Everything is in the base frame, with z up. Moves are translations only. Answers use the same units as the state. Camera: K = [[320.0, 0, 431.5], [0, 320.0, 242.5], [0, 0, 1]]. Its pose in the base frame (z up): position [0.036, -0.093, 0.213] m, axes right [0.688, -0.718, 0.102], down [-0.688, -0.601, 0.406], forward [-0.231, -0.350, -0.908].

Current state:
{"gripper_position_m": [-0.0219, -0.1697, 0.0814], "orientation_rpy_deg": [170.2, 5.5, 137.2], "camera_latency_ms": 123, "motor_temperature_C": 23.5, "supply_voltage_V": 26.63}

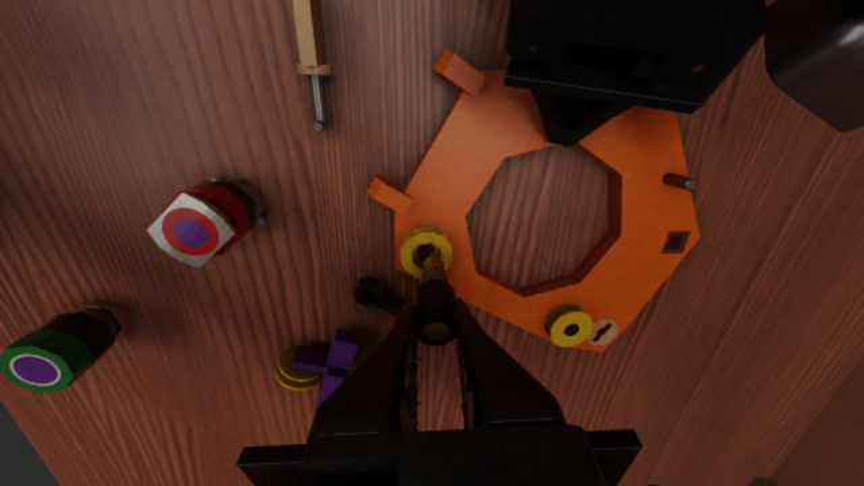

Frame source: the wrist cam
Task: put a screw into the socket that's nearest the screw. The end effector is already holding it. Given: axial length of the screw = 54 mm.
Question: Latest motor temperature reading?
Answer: 23.5 C

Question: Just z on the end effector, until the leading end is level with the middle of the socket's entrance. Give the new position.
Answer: [-0.0219, -0.1697, 0.0687]
